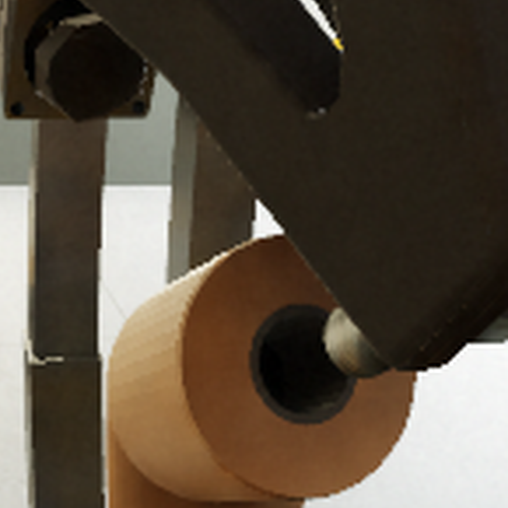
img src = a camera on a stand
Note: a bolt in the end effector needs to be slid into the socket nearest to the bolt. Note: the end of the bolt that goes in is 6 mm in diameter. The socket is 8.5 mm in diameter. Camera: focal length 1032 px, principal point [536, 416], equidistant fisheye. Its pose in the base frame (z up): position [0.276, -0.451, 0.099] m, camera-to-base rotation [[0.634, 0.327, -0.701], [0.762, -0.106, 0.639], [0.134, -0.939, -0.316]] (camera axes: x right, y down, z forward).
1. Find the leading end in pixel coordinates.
[354, 343]
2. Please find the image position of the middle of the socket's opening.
[305, 364]
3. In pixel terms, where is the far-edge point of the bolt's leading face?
[386, 335]
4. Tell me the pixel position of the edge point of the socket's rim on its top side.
[292, 314]
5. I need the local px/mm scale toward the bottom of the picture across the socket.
11.9
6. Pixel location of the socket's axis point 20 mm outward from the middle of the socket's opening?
[438, 329]
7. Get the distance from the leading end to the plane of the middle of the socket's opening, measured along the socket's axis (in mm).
8.9
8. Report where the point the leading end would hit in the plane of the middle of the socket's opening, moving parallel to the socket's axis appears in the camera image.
[302, 358]
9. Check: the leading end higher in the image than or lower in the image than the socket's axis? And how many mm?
0.5 mm higher
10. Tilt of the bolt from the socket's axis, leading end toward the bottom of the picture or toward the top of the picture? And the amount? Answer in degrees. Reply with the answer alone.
7° down
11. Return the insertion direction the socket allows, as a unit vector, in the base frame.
[-0.92, 0.00, -0.40]
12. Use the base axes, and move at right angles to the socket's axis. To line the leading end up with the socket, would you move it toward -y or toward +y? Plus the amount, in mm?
0.2 mm +y
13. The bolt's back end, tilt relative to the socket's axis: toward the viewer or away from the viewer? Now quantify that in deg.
2° toward
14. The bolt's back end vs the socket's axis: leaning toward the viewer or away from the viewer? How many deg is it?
2° toward
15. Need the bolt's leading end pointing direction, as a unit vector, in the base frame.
[-0.86, 0.05, -0.50]
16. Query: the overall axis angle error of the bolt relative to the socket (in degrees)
7
